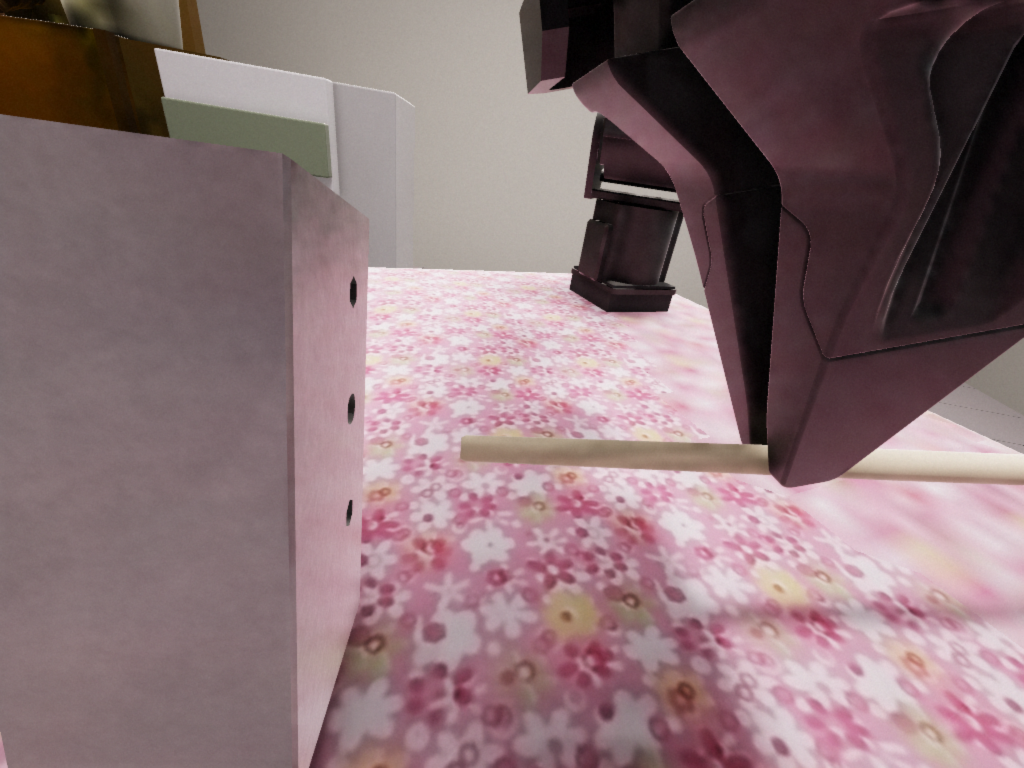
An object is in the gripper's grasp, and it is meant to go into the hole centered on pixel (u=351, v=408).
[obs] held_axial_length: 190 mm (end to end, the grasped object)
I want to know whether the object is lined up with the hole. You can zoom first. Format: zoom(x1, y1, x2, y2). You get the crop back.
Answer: zoom(300, 240, 680, 620)
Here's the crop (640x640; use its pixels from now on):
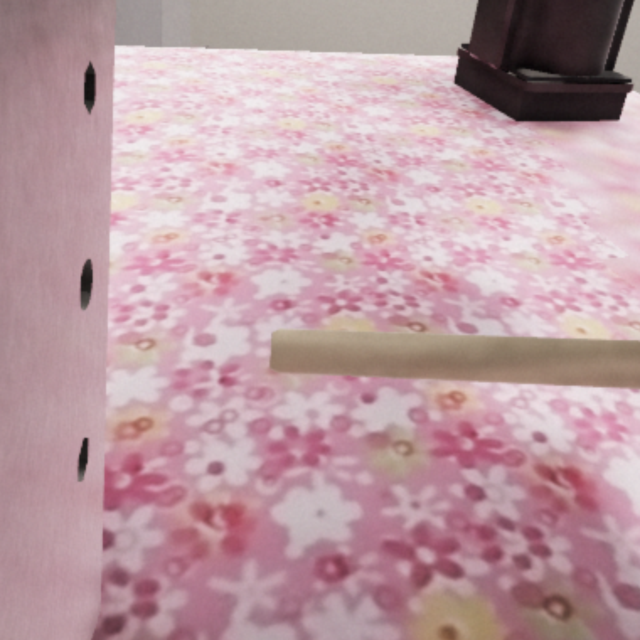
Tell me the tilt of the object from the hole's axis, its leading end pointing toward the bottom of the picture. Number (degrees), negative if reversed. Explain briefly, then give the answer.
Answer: Leading end at (270, 350)
30 mm back along its center line: (547, 360)
If it were straight, that would be at (545, 363)
The difference has a component of 2.3 px toward the top of the picture
At about 9.26 px/mm, that's 2.3 / 9.26 = 0.2 mm
Its tail end leans asin(0.2 / 30) = 0° that way
Final answer: 0
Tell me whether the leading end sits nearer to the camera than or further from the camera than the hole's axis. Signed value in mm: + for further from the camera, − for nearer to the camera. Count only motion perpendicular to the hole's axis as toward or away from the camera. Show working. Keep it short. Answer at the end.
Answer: Leading end at (270, 350), hole at (86, 284)
Gap along the axis ≈ 19.8 mm
Pushed straight in, it lands at (70, 341)
Its miss has a component of 10.4 px nearer to the camera
Scale that way ≈ 2.28 px/mm
Offset = 10.4 / 2.28 = 4.6 mm
Final answer: -4.6
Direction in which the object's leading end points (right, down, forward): [-0.99, -0.06, -0.13]
